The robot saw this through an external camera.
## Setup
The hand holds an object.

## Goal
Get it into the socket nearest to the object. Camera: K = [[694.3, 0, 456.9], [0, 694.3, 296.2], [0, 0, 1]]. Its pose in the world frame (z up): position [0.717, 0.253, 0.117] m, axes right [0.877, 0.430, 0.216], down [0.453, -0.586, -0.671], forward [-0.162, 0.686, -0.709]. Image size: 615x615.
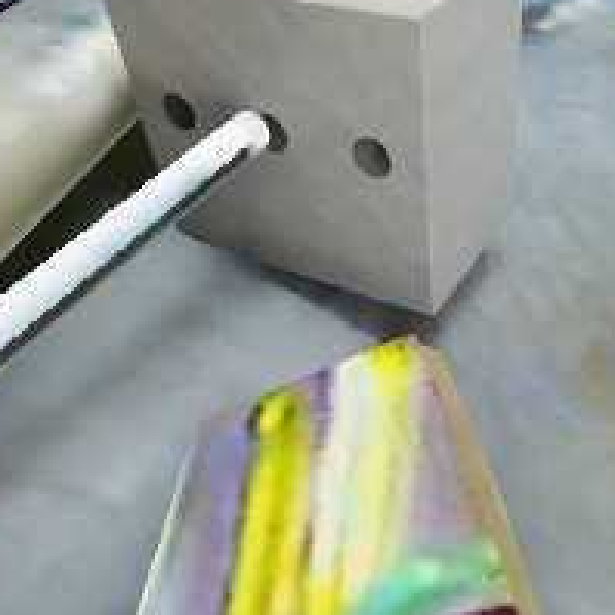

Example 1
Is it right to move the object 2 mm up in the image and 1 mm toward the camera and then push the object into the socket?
Not yet. That move goes the wrong way. Swing the object's rear end 4° up in the image and 3° toward the camera, pivoting on its leading end. Move the object 2 mm down in the image and 1 mm toward the camera. Then guide it straight in.
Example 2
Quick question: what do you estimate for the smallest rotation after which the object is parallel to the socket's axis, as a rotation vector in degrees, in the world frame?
[-4, 0, -1]
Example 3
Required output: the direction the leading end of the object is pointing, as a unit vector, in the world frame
[-0.02, 1.00, 0.08]
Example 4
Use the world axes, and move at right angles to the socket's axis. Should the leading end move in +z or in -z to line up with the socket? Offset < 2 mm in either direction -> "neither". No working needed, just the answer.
neither
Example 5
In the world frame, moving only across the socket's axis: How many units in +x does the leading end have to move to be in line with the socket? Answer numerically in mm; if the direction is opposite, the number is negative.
3
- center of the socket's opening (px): [269, 133]
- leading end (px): [255, 127]
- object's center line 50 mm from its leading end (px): [56, 288]
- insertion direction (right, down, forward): [0.43, -0.59, 0.69]
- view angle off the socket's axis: 48°
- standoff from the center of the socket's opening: 1 mm
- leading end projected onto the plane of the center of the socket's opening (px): [258, 125]
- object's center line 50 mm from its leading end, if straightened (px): [44, 268]
